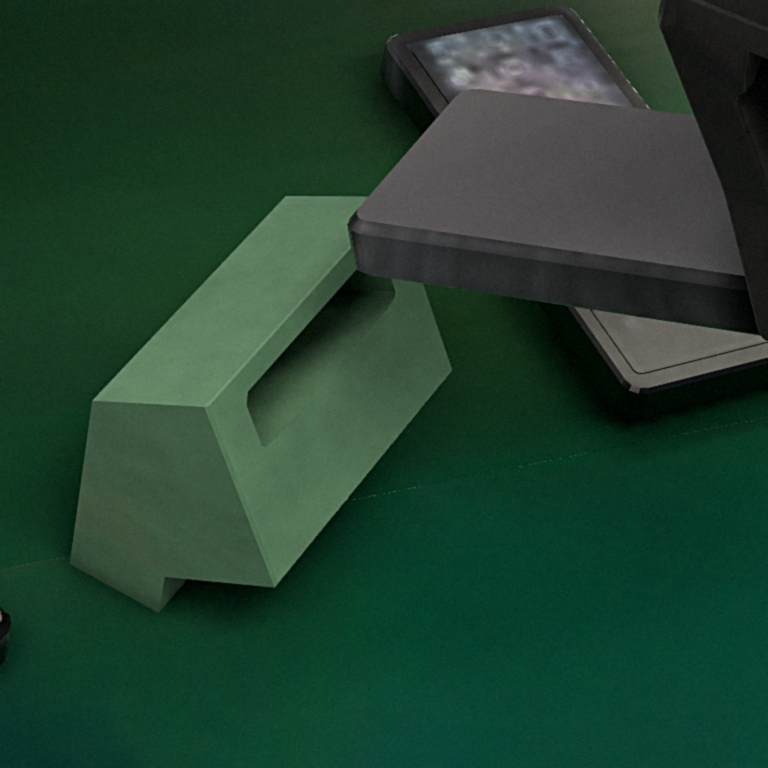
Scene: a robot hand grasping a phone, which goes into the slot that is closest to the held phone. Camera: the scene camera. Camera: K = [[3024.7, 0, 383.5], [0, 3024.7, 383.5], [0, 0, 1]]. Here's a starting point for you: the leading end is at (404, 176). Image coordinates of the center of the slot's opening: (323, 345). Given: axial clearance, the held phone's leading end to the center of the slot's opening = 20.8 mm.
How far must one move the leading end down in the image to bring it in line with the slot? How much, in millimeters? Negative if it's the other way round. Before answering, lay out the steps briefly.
Leading end at (404, 176), slot at (323, 345)
Gap along the axis ≈ 20.8 mm
Pushed straight in, it lands at (315, 175)
Its miss has a component of 169.4 px up in the image
Scale that way ≈ 5.12 px/mm
Offset = 169.4 / 5.12 = 33.1 mm
Answer: 33.1

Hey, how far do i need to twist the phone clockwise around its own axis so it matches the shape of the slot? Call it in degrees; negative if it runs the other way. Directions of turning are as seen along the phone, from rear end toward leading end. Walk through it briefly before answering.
Across its leading end, its midline runs from (400, 150) to (408, 201)
Matched to the slot, that would run from (400, 150) to (409, 201)
So it's rolled about 1° clockwise
Answer: -1

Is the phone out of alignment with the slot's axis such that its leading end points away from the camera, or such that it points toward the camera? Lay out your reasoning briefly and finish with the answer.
Leading end at (404, 176)
50 mm back along its center line: (646, 209)
If it were straight, that would be at (634, 176)
The difference has a component of 17.1 px away from the camera
At about 2.67 px/mm, that's 17.1 / 2.67 = 6.4 mm
Its rear end leans asin(6.4 / 50) = 7° that way, so its leading end points toward the camera
Answer: toward

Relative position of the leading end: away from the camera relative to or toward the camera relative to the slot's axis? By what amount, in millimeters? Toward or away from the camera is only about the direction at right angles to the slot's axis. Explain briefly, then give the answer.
Leading end at (404, 176), slot at (323, 345)
Gap along the axis ≈ 20.8 mm
Pushed straight in, it lands at (315, 175)
Its miss has a component of 11.1 px toward the camera
Scale that way ≈ 2.95 px/mm
Offset = 11.1 / 2.95 = 3.8 mm
Answer: toward, 3.8 mm

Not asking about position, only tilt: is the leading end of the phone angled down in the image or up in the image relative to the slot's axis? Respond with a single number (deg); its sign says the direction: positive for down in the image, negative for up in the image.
-7

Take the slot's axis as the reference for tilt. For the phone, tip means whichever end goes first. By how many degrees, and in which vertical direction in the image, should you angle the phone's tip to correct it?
7° down

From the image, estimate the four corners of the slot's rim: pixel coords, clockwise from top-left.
(379, 244), (397, 297), (264, 452), (243, 396)

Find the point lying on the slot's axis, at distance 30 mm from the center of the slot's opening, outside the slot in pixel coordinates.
(451, 350)

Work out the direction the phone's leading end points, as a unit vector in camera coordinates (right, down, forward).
[-0.89, -0.15, 0.44]

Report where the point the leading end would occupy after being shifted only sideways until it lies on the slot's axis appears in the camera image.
(411, 349)
